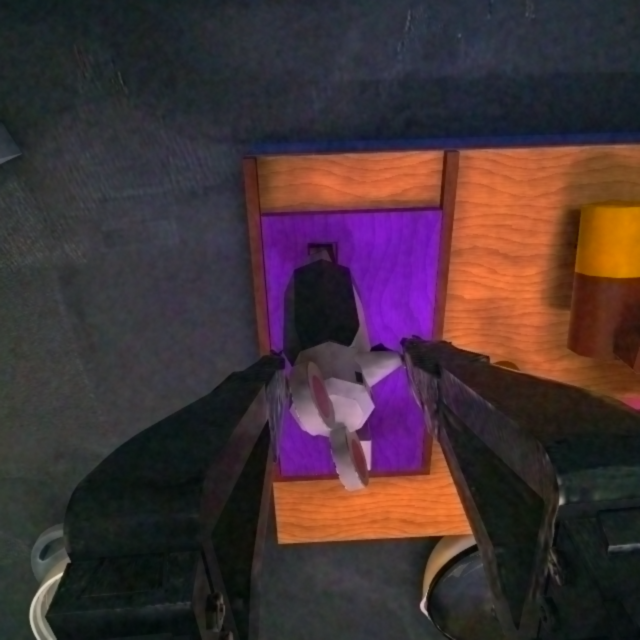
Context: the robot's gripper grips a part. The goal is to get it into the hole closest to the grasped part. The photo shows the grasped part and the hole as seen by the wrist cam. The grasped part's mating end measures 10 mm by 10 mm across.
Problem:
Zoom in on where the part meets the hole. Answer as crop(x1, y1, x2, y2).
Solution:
crop(270, 210, 370, 310)
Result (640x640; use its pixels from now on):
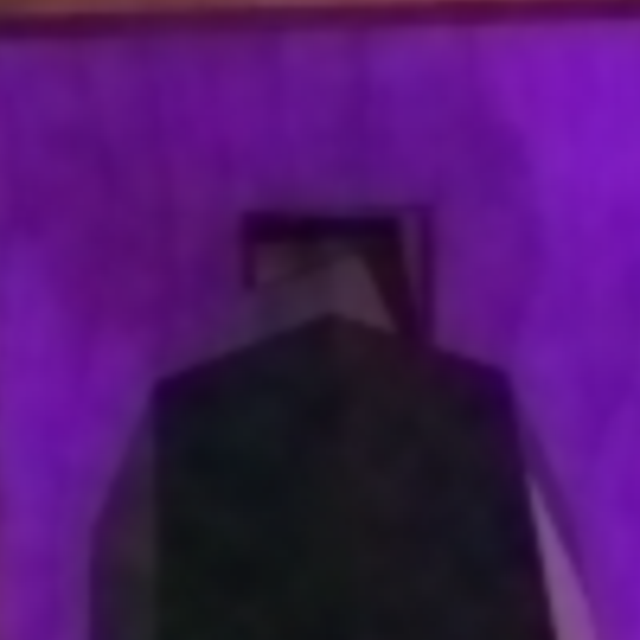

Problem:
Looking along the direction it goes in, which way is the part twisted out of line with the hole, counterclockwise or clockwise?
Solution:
It's twisted 22° counterclockwise out of line.

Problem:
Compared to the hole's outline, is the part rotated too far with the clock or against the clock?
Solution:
against

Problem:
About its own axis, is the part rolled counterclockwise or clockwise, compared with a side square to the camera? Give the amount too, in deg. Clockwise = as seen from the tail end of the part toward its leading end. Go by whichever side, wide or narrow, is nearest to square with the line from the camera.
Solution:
19 degrees counterclockwise

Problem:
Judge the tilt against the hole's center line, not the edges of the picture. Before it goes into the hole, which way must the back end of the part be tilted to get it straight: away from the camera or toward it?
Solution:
The back end must be tilted 11° toward the camera.

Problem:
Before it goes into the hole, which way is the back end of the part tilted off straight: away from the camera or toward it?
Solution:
The back end is tilted 11° away from the camera.
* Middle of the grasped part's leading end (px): (314, 314)
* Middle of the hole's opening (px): (339, 303)
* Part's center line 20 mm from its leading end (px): (329, 483)
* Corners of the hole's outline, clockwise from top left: (246, 219), (429, 212), (430, 385), (252, 391)
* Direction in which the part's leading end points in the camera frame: [-0.04, -0.60, 0.80]
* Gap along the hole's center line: 2 mm
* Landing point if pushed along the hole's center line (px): (313, 307)
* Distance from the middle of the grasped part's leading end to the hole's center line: 2 mm
